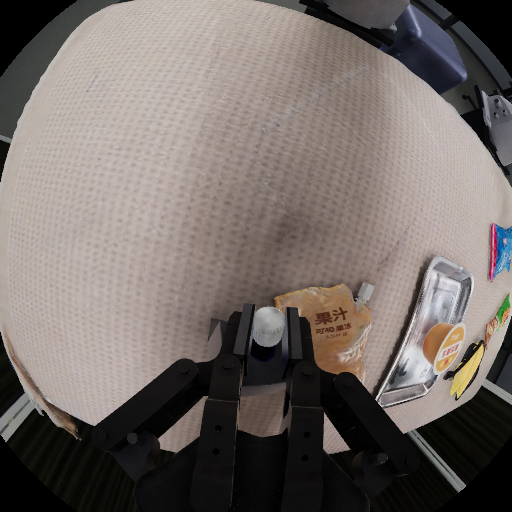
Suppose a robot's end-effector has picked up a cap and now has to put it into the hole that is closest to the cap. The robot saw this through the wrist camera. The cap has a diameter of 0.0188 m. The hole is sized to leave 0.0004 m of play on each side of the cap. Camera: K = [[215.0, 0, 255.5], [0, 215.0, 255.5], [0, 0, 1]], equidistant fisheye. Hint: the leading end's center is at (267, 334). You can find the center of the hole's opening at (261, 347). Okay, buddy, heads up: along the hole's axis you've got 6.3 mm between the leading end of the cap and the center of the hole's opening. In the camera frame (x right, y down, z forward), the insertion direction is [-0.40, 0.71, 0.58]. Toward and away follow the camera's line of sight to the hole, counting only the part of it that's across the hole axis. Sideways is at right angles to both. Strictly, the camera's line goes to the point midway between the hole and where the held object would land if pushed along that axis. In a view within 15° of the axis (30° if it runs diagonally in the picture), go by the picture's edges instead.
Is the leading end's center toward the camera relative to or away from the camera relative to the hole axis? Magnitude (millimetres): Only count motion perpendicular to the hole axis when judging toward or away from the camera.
Away, 6 mm
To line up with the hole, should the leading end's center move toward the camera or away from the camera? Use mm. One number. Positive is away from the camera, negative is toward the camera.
-6
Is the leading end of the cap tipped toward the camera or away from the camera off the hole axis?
Away
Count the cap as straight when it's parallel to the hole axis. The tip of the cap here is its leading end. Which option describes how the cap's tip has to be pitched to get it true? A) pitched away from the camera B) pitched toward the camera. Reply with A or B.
B
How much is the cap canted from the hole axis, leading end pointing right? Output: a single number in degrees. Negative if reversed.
16
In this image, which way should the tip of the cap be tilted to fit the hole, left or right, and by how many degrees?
Left, 16 degrees
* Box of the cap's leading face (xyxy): [252, 322, 281, 347]
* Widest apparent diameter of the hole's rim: 30 px
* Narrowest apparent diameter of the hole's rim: 24 px
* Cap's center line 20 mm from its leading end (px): (269, 318)
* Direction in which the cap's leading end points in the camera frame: [-0.03, 0.76, 0.65]
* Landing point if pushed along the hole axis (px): (263, 338)
